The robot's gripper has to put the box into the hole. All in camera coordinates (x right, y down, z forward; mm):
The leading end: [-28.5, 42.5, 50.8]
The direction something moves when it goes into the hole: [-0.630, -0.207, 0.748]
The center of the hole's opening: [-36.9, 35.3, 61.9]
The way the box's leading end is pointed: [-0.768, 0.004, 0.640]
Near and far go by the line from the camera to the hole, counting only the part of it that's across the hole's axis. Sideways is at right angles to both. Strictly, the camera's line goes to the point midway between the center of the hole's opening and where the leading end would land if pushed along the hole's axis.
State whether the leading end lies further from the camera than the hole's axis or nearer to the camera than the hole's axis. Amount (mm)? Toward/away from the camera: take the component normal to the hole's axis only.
3.9 mm further
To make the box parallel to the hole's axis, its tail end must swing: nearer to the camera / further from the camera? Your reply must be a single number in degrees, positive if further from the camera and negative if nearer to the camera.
10
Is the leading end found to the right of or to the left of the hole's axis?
left
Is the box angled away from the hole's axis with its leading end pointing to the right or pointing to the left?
left
